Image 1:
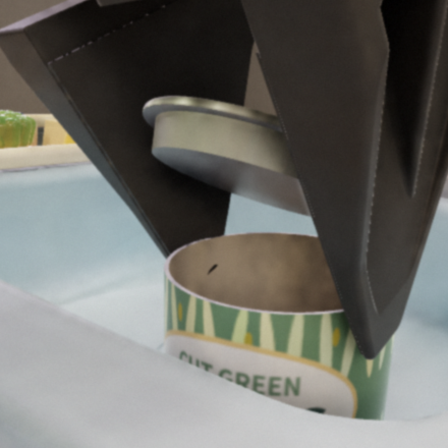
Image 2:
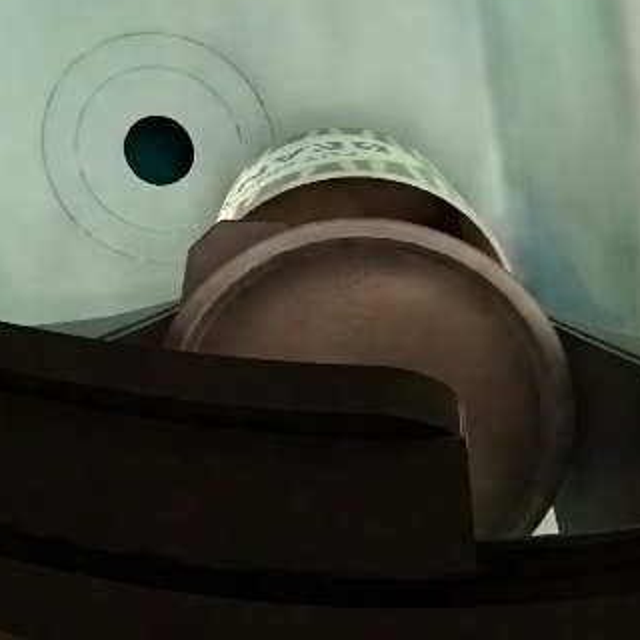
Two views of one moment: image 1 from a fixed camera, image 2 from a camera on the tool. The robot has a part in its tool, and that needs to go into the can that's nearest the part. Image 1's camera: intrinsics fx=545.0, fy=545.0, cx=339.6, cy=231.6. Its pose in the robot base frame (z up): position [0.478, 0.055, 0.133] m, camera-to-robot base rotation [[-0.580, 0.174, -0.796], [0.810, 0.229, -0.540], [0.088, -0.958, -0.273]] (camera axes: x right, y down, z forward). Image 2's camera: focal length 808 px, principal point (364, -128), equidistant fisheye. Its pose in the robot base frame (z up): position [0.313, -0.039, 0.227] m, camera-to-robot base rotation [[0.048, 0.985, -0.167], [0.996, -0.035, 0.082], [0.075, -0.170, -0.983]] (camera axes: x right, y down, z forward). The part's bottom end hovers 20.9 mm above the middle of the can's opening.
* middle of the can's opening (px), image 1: (285, 265)
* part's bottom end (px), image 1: (269, 191)
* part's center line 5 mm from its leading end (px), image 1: (274, 171)
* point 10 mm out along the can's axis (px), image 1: (288, 229)
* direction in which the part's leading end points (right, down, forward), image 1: [-0.28, 0.95, -0.11]
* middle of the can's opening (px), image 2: (354, 328)
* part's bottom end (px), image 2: (361, 414)
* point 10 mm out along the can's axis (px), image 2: (358, 349)
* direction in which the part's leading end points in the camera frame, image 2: [0.00, 0.56, 0.83]
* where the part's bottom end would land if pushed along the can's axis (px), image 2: (353, 363)
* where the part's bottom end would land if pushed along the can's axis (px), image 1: (264, 271)
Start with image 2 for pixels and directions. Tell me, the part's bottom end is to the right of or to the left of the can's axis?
left
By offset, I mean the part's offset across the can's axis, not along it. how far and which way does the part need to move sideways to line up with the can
1.3 mm right
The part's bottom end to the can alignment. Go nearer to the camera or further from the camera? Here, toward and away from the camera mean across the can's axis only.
nearer
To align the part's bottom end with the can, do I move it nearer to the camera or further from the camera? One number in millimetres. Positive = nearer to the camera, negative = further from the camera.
7.4
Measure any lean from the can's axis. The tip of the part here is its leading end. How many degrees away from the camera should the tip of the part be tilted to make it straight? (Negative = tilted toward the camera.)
-25°
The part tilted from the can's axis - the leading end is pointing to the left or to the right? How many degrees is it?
1° right
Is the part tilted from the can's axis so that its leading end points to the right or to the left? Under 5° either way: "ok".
ok
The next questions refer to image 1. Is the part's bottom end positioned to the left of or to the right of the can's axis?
left
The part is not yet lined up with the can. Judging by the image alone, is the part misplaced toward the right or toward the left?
Toward the left
